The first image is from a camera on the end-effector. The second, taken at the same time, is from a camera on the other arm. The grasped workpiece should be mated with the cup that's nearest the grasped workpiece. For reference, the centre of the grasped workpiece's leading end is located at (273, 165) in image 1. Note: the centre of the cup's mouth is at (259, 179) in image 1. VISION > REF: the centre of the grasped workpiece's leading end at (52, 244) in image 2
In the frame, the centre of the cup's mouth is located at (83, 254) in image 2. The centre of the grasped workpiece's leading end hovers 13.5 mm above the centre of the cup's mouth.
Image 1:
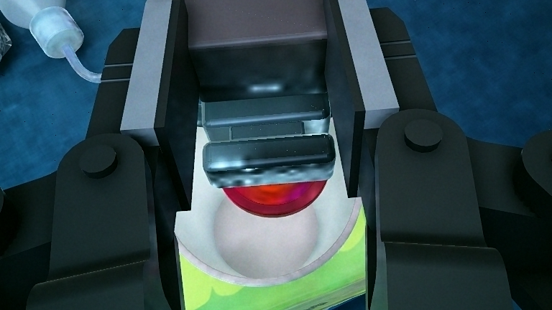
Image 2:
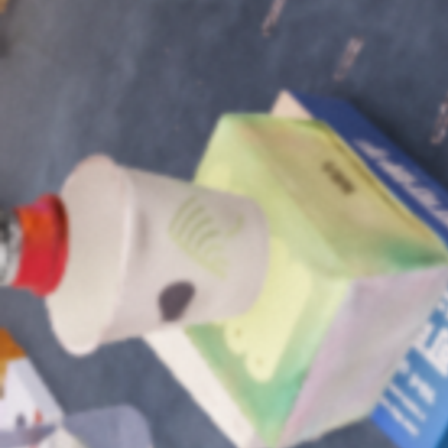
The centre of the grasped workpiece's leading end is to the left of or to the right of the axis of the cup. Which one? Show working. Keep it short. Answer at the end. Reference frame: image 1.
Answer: Leading end at (273, 165), cup at (259, 179)
Gap along the axis ≈ 13.5 mm
Pushed straight in, it lands at (275, 177)
Its miss has a component of 15.9 px right
Scale that way ≈ 2.83 px/mm
Offset = 15.9 / 2.83 = 5.6 mm
So: right

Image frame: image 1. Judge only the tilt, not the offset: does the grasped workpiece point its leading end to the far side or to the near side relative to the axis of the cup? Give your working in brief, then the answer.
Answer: If it were straight, the grasped workpiece would be seen about 19° from end-on
It's seen about 22° from end-on
Its tail end leans 22 - 19 = 3° to the far side, so its leading end points to the near side
So: near side

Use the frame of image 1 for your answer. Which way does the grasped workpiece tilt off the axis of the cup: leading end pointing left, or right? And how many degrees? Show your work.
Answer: Leading end at (273, 165)
50 mm back along its center line: (264, 90)
If it were straight, that would be at (266, 99)
The difference has a component of 0.5 px left
At about 4.14 px/mm, that's 0.5 / 4.14 = 0.1 mm
Its tail end leans asin(0.1 / 50) = 0° that way
So: 0°
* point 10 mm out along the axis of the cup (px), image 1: (257, 170)
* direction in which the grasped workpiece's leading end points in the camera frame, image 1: [0.04, 0.38, 0.92]
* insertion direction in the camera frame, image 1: [0.03, 0.34, 0.94]
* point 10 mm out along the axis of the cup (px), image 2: (62, 255)
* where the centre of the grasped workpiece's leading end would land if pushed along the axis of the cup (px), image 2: (79, 243)

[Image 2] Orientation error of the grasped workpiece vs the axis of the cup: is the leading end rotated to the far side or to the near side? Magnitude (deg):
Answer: near side, 2°

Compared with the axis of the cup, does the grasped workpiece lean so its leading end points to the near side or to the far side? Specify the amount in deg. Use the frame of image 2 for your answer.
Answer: near side, 2°
